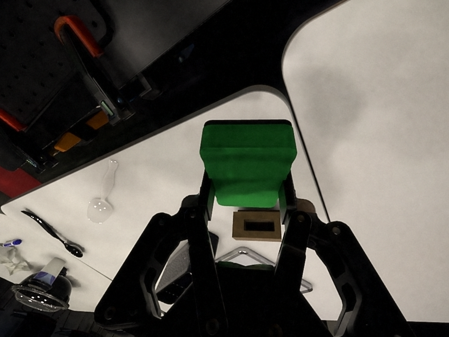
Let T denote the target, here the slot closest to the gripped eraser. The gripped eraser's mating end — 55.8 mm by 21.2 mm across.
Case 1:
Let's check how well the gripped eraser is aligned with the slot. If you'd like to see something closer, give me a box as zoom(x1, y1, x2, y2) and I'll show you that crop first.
zoom(110, 60, 300, 250)
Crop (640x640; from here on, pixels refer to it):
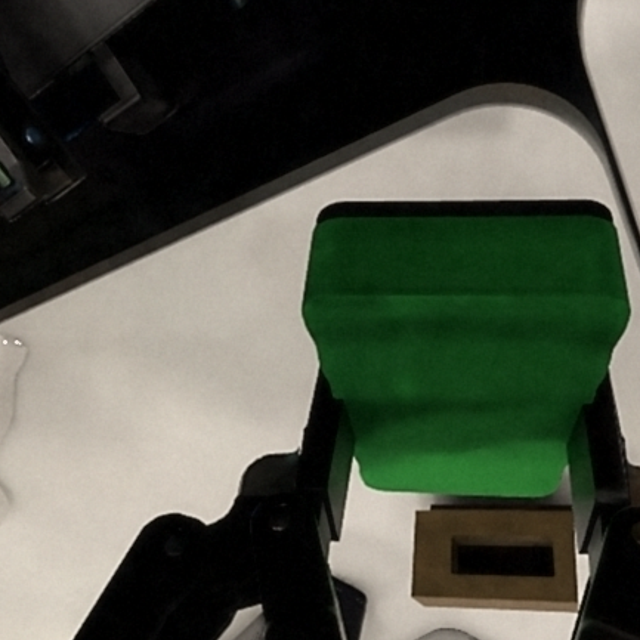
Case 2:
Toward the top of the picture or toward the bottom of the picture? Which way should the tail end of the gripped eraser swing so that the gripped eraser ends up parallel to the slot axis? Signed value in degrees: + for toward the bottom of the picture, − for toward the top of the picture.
1
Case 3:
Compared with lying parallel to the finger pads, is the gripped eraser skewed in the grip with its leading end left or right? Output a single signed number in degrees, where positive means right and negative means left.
0
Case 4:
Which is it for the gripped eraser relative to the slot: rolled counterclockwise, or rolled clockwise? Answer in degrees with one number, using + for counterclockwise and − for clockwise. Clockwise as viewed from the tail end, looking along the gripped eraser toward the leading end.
1
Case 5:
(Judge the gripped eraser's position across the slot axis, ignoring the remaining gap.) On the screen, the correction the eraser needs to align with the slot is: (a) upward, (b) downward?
(a) upward
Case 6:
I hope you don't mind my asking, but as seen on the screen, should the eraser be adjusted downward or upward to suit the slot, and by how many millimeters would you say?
Upward, 11.2 mm
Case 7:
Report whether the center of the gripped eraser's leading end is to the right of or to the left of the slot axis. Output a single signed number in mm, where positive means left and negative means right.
-4.4
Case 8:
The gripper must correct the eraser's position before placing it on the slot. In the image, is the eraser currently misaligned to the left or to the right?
To the right
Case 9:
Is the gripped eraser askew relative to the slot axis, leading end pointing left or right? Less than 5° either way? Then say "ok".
Left
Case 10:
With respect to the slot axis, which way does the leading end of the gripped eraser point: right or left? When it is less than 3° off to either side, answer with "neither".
Left
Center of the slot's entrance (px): (501, 555)
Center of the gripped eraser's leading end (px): (458, 461)
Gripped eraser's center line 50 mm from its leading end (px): (459, 386)
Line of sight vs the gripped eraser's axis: 21°
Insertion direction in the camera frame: [0.24, 0.45, 0.86]
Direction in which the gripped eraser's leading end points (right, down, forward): [0.09, 0.48, 0.87]
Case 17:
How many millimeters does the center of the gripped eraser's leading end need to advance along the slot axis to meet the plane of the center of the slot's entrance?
Can't tell exactly from nearly end-on: about 180 to 220 mm. A look from the side would settle it.
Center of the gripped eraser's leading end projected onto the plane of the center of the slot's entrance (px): (511, 575)
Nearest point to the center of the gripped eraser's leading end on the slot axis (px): (442, 428)
